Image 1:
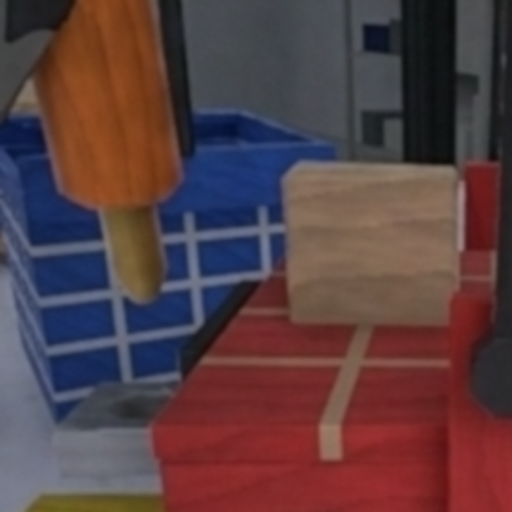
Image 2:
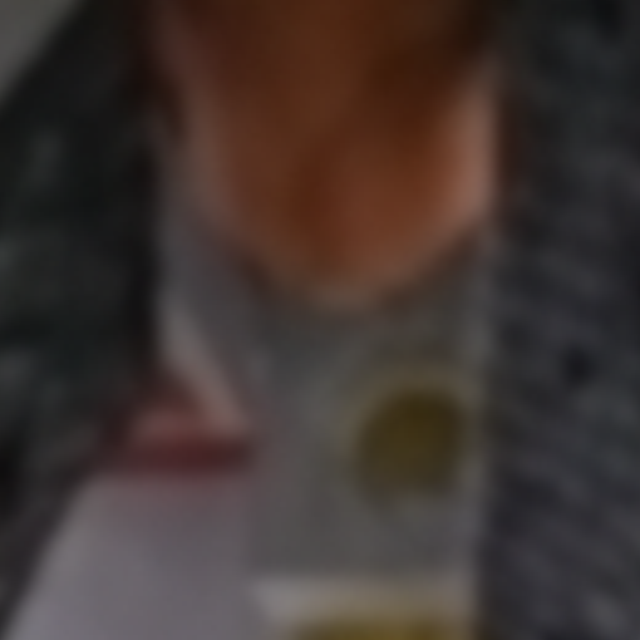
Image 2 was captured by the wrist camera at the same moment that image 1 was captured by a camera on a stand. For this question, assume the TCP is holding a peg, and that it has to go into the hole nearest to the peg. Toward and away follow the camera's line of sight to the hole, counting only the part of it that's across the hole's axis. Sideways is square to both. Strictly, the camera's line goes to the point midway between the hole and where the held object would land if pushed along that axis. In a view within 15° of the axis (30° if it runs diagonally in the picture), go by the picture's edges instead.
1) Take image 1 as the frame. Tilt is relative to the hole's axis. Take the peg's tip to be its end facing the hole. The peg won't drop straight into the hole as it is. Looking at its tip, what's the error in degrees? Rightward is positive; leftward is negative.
+4°
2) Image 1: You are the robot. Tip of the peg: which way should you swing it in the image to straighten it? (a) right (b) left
b
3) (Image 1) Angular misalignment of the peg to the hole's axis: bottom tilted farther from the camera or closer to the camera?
farther
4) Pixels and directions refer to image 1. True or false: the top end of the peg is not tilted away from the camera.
True
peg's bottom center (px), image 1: (146,298)
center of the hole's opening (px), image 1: (145,404)
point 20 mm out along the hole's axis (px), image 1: (128,266)
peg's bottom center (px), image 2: (348,277)
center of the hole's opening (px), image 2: (402,415)
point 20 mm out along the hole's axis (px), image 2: (336,273)
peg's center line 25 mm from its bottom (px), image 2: (340,65)
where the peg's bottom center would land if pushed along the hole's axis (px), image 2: (398,385)
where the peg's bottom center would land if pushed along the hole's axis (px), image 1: (158,403)
